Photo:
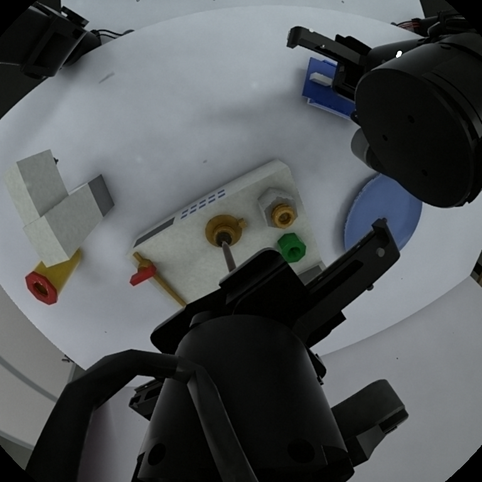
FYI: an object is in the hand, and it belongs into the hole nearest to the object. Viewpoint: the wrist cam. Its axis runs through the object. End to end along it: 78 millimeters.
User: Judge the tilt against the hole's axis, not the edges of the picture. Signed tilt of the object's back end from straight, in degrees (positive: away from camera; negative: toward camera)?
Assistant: -5.2°
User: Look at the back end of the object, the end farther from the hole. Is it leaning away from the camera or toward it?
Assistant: Toward it
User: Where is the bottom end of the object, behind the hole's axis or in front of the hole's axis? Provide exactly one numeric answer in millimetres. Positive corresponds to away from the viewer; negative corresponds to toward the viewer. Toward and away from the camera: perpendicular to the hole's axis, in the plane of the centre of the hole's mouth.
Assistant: 1
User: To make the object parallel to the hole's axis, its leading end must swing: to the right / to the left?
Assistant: right
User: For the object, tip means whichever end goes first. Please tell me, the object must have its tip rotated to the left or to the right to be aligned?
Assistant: To the right.
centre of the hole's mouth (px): (223, 241)
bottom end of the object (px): (224, 242)
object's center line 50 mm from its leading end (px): (232, 267)
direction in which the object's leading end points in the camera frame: [-0.21, -0.44, 0.88]
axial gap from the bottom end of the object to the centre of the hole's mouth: 2 mm
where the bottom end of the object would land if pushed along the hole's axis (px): (224, 241)
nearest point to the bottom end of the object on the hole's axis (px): (224, 242)
